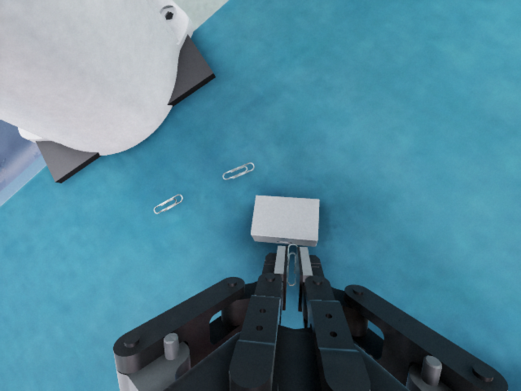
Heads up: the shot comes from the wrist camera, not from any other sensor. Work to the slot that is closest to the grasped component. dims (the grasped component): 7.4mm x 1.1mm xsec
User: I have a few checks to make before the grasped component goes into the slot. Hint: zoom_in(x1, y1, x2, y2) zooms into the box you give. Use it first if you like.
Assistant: zoom_in(250, 200, 350, 300)
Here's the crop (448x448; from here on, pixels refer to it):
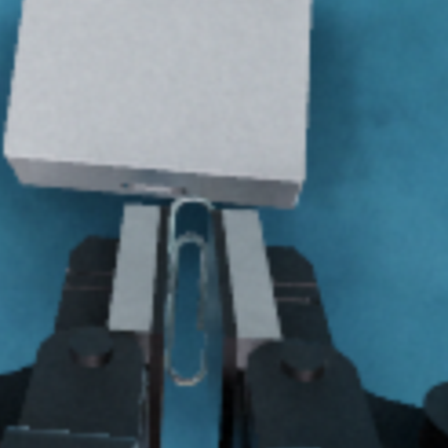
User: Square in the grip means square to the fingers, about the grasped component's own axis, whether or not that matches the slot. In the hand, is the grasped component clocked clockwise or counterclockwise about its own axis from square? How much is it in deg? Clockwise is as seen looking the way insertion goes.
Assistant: Hard to tell from this view: somewhere between 23° clockwise and 13° counterclockwise. I'd look again from closer, or from another side.
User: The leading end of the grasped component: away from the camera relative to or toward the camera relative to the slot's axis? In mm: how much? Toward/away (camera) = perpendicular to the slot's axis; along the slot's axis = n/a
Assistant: Hard to tell from this view: somewhere between 11.0 mm toward and 0.0 mm. A closer look or another angle would help.
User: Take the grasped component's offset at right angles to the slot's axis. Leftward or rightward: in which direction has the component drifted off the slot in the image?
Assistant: Rightward
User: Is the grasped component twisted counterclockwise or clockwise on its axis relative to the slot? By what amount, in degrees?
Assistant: Hard to tell from this view: somewhere between 31° clockwise and 5° counterclockwise. A closer look or another angle would help.
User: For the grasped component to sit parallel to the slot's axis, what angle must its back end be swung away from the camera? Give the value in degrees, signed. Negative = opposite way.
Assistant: -3
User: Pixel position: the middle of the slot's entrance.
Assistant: (154, 188)
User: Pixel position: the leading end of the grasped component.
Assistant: (194, 194)
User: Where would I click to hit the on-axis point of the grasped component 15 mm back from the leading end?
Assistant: (187, 294)
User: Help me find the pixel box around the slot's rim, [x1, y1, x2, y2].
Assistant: [123, 183, 185, 193]
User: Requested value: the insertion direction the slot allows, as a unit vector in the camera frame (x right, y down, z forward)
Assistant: [0.12, -0.92, 0.38]
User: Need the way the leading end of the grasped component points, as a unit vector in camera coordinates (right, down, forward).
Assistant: [0.11, -0.94, 0.33]
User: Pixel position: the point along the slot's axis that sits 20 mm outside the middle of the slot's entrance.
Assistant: (143, 317)
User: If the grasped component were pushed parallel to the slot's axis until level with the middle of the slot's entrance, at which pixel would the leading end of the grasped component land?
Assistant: (194, 185)
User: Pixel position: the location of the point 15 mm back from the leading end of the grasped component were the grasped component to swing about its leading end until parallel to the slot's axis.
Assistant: (187, 293)
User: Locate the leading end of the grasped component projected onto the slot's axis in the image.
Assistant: (153, 197)
